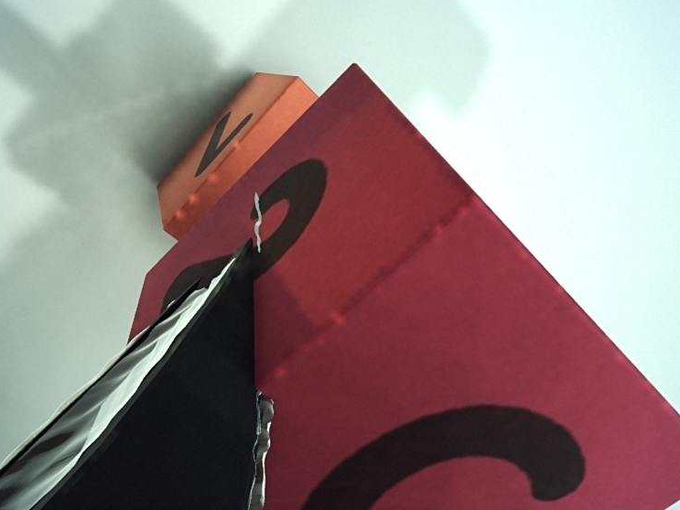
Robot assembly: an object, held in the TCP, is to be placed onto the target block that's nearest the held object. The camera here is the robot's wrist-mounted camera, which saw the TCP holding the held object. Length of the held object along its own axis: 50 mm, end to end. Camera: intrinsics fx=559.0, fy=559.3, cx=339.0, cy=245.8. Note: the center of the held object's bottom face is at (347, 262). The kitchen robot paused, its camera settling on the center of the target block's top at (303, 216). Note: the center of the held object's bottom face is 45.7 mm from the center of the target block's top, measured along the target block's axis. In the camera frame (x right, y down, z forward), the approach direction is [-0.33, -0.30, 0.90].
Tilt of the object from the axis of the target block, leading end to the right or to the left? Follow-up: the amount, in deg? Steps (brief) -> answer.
Leading end at (347, 262)
50 mm back along its center line: (428, 506)
If it were straight, that would be at (515, 423)
The difference has a component of 74.0 px to the left
At about 8.82 px/mm, that's 74.0 / 8.82 = 8.4 mm
Its back end leans asin(8.4 / 50) = 10° that way, so its leading end points to the right
Final answer: 10° right
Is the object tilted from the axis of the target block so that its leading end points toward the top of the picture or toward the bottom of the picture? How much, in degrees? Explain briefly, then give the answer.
Leading end at (347, 262)
50 mm back along its center line: (428, 506)
If it were straight, that would be at (515, 423)
The difference has a component of 74.3 px toward the bottom of the picture
At about 8.11 px/mm, that's 74.3 / 8.11 = 9.2 mm
Its back end leans asin(9.2 / 50) = 11° that way, so its leading end points toward the top of the picture
Final answer: 11° up
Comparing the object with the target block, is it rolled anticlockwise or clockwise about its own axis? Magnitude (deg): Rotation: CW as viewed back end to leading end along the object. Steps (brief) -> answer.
Across its leading end, its midline runs from (254, 347) to (452, 167)
Matched to the target block, that would run from (253, 346) to (453, 168)
So it's rolled about 1° anticlockwise
Final answer: 1° anticlockwise
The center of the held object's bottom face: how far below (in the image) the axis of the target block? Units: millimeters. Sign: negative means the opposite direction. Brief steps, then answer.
Leading end at (347, 262), target block at (303, 216)
Gap along the axis ≈ 45.7 mm
Pushed straight on, it lands at (286, 204)
Its miss has a component of 14.3 px toward the top of the picture
Scale that way ≈ 3.78 px/mm
Offset = 14.3 / 3.78 = 3.8 mm
Final answer: -3.8
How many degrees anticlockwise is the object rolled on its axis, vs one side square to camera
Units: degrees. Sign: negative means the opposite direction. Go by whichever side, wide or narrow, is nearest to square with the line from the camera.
27
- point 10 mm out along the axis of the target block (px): (314, 227)
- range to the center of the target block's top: 14.5 cm
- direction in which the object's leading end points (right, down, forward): [-0.16, -0.48, 0.86]
